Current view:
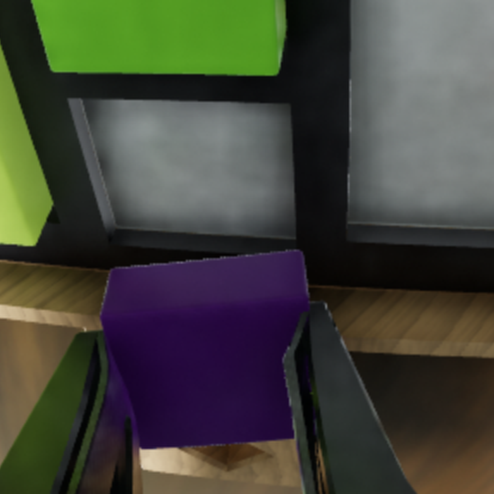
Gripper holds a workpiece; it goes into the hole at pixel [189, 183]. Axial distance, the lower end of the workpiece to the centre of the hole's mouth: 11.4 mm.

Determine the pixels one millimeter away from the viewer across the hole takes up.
4.9

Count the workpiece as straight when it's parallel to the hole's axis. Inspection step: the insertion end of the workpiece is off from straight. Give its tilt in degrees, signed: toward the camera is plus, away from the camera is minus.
-17°

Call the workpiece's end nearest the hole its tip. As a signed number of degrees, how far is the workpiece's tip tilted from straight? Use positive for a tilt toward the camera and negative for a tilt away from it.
-17°

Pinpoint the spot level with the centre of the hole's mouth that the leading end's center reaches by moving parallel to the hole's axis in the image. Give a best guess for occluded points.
(230, 271)

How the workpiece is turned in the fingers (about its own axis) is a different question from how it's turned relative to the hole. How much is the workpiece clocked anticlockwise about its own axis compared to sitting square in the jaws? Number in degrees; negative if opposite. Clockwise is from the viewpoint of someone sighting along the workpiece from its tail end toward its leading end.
-1

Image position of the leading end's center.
(217, 330)

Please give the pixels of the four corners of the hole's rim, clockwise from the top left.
(66, 97), (291, 103), (297, 257), (109, 245)

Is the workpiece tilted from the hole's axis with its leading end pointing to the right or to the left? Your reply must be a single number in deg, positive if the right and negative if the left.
-6

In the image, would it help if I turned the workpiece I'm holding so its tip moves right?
Yes

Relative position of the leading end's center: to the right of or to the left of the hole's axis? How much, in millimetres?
9 mm right

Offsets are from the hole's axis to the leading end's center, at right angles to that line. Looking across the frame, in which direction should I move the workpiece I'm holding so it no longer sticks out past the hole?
To the left.

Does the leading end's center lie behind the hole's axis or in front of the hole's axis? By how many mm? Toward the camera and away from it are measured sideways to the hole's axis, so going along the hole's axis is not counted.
18 mm behind

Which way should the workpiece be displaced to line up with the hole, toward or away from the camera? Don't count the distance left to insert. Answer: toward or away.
toward

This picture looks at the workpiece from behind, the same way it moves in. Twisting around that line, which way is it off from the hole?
Counterclockwise.

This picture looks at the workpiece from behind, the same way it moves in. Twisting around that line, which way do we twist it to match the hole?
Clockwise.

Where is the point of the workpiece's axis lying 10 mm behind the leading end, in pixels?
(216, 377)
